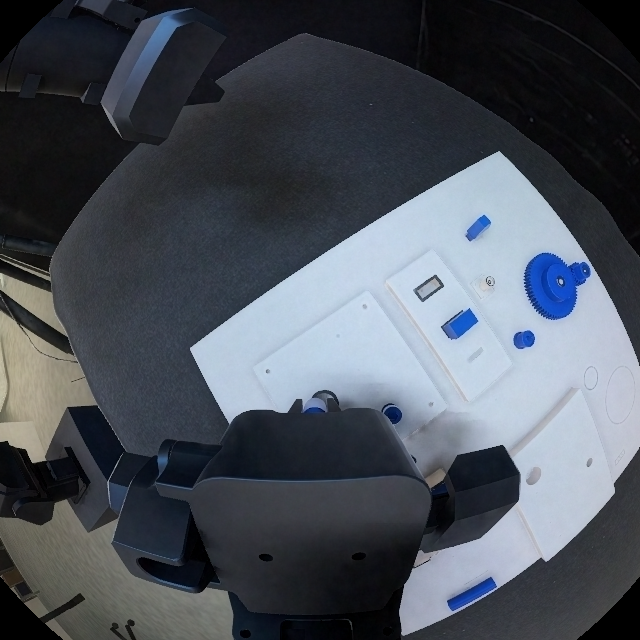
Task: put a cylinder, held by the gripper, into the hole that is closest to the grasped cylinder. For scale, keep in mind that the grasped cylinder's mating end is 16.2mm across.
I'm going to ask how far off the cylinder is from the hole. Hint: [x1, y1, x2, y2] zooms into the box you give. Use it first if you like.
[270, 370, 370, 470]
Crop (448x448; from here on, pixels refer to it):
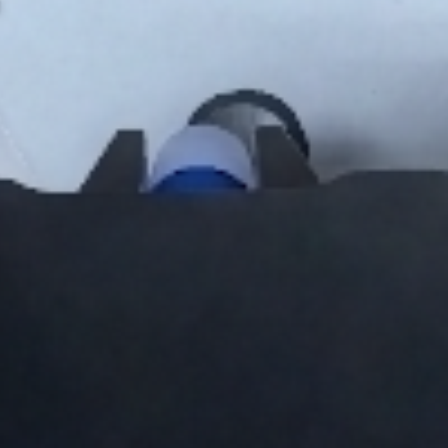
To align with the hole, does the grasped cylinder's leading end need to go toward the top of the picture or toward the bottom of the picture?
up
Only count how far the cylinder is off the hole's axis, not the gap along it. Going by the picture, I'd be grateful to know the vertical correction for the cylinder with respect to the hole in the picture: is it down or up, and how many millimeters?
Up, 2.5 mm
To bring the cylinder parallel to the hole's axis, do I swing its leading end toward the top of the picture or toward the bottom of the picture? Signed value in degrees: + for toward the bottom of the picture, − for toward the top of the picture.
0
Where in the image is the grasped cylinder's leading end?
[202, 172]
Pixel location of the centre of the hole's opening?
[243, 154]
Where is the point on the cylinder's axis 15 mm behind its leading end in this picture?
[201, 186]
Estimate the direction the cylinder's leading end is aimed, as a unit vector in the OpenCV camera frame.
[-0.01, 0.17, 0.99]
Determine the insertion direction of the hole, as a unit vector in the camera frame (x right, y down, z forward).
[0.14, 0.17, 0.98]
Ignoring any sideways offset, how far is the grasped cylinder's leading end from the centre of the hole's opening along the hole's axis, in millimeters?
Hard to tell from nearly end-on: probably 0 to 15 mm. A look from the side would help.
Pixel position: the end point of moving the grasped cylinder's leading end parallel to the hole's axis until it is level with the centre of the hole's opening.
[206, 168]
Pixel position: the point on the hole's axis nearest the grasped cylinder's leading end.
[239, 158]
